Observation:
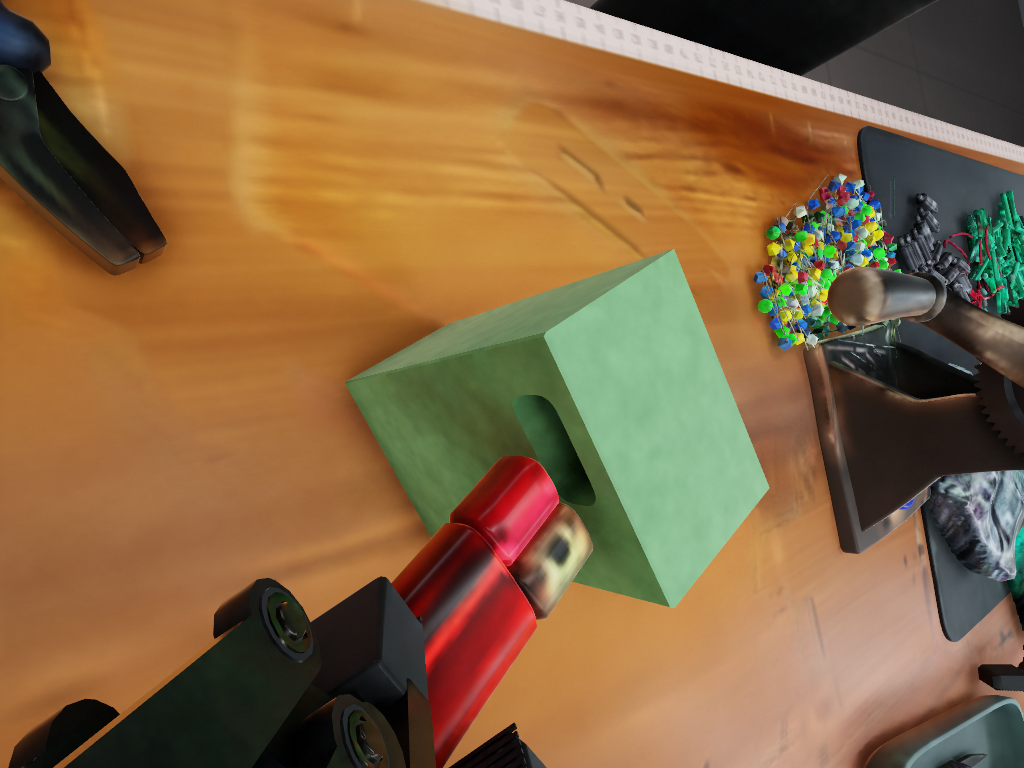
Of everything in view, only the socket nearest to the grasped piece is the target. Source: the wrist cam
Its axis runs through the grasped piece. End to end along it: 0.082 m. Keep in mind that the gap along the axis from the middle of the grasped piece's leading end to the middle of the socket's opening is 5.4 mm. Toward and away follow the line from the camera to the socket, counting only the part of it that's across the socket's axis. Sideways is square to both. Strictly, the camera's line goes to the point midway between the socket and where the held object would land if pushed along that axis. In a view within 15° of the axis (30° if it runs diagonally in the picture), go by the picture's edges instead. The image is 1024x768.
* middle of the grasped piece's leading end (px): [551, 499]
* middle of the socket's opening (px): [553, 451]
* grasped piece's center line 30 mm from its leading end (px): [434, 650]
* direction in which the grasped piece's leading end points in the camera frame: [0.57, -0.57, 0.59]
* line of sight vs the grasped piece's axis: 59 degrees
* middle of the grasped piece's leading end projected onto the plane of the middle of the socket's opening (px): [572, 480]

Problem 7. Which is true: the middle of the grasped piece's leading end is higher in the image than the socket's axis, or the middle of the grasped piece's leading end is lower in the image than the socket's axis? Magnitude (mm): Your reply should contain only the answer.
lower, 5.7 mm

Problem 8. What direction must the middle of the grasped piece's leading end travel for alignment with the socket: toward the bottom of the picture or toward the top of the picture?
up

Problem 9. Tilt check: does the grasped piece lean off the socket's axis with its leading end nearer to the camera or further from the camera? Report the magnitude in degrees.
further, 1 degree

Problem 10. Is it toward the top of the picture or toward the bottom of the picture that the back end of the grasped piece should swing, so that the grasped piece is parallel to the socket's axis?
up

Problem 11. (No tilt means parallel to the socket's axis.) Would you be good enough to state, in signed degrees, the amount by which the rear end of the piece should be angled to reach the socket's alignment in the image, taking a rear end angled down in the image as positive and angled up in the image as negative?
-9°
